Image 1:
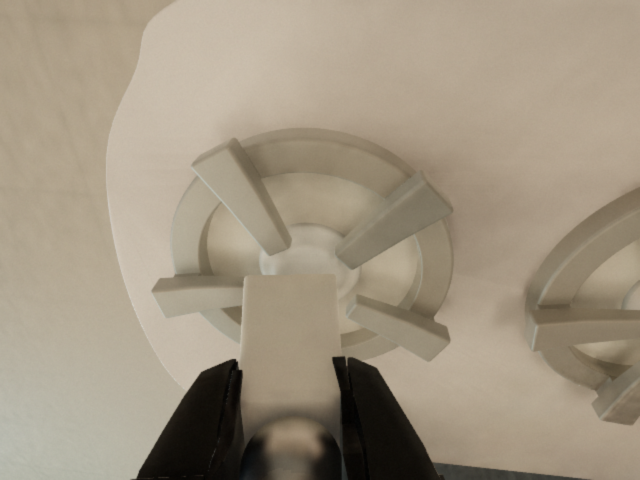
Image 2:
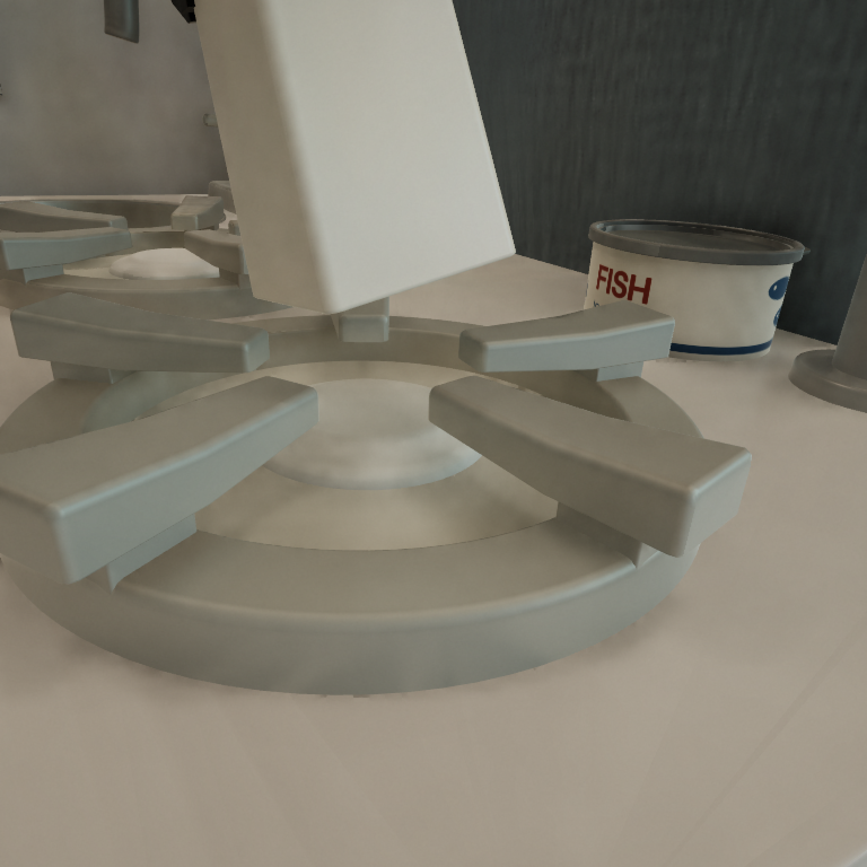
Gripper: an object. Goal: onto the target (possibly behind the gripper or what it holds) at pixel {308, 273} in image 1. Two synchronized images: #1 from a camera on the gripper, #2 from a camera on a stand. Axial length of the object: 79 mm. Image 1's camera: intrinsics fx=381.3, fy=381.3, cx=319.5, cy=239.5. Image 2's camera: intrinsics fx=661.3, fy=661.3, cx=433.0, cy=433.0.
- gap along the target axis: 26.3 mm
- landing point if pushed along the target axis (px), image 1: [299, 272]
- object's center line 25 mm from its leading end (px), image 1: [291, 353]
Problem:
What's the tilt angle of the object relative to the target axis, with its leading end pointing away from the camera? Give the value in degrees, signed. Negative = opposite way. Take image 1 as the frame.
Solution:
+12
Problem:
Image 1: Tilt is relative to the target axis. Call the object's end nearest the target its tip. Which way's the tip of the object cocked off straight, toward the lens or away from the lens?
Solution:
Away
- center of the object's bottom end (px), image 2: [378, 277]
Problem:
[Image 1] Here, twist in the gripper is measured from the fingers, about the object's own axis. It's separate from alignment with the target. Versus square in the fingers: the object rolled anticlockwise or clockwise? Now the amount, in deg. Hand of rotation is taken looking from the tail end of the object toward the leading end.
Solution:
clockwise, 1 degree
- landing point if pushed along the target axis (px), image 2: [377, 413]
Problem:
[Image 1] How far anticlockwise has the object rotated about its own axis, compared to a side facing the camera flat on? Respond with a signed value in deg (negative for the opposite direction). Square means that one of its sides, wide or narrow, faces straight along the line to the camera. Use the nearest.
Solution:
+1
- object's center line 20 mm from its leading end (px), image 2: [351, 158]
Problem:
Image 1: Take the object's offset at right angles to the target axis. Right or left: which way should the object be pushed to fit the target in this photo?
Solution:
It should be pushed to the right.
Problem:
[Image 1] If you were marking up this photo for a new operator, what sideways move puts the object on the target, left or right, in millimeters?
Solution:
Right, 4.2 mm
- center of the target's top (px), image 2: [368, 405]
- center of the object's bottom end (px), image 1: [291, 312]
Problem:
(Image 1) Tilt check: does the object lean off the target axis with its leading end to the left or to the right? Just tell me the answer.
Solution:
left
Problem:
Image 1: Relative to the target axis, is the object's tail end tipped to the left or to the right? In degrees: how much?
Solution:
right, 7 degrees
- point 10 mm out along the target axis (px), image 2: [368, 357]
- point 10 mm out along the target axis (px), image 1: [306, 287]
